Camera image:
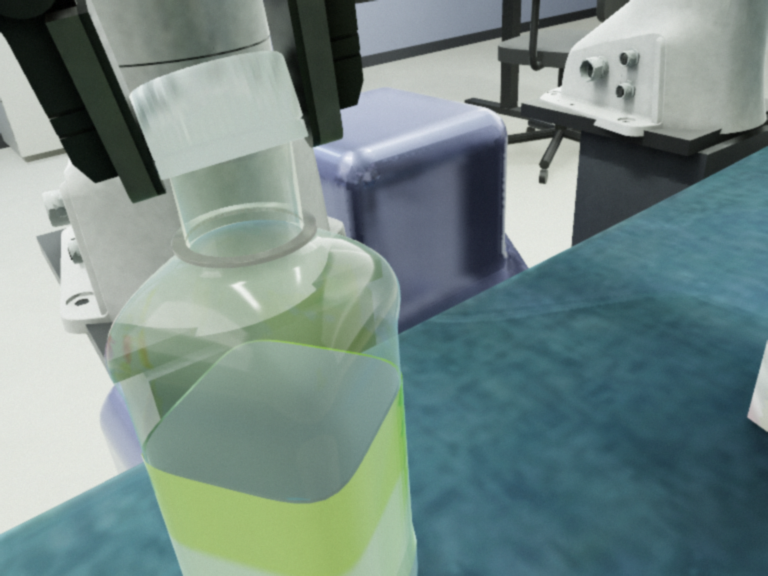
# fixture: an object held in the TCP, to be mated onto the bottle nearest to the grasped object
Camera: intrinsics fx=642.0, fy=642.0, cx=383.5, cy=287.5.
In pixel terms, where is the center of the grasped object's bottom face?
(235, 158)

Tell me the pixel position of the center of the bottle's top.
(244, 229)

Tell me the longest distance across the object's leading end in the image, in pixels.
155 px

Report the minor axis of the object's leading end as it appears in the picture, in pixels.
1 px

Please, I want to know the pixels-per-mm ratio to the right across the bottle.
4.6

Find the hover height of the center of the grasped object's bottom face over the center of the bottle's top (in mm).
16.3 mm

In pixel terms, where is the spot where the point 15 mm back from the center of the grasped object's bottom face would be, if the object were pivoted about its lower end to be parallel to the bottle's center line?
(221, 84)

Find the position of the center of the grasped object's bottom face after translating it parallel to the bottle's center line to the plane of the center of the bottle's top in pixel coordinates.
(249, 229)

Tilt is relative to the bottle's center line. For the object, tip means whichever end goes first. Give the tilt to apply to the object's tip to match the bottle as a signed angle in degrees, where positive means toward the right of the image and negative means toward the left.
-8°

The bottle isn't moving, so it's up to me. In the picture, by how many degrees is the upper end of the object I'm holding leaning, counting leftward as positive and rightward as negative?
8°

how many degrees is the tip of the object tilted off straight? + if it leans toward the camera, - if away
+17°

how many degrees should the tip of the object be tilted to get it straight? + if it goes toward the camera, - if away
-17°
